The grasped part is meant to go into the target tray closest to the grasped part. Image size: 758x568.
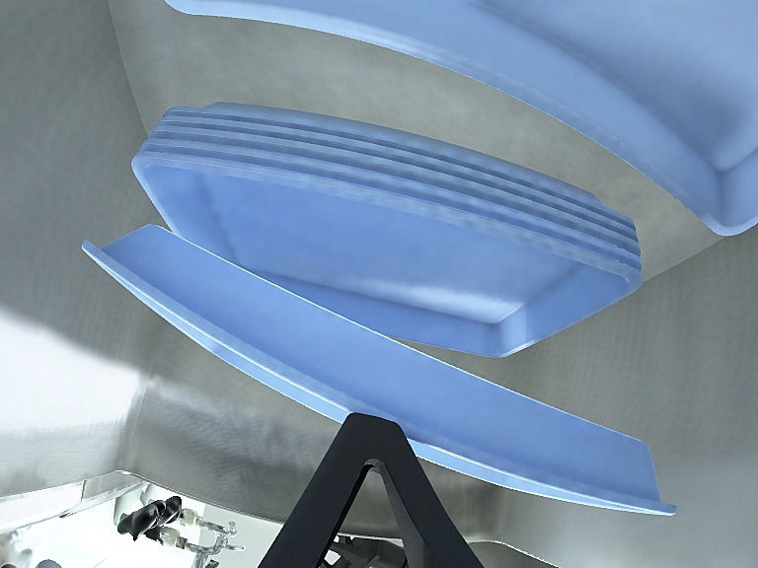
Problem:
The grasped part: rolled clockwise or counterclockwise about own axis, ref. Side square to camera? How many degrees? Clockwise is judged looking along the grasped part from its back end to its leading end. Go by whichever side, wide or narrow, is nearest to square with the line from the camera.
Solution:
0°
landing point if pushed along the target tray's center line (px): (396, 288)
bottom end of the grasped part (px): (379, 379)

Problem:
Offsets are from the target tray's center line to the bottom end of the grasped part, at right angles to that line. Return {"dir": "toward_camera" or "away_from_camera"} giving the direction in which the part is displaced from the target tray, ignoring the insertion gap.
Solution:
{"dir": "toward_camera"}

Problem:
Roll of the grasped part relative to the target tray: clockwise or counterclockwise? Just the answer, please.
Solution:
counterclockwise
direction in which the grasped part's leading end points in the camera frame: [0.41, -0.81, 0.42]
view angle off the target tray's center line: 67°

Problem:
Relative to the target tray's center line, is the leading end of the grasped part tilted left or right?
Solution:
right

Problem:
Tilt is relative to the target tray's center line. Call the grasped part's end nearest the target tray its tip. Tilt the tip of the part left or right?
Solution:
Left

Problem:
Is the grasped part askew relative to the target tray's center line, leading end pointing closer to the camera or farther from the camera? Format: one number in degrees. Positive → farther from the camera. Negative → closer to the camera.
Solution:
2
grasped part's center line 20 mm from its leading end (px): (365, 409)
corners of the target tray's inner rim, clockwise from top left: (134, 162), (639, 282), (498, 357), (222, 294)
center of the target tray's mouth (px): (372, 291)
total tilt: 14°
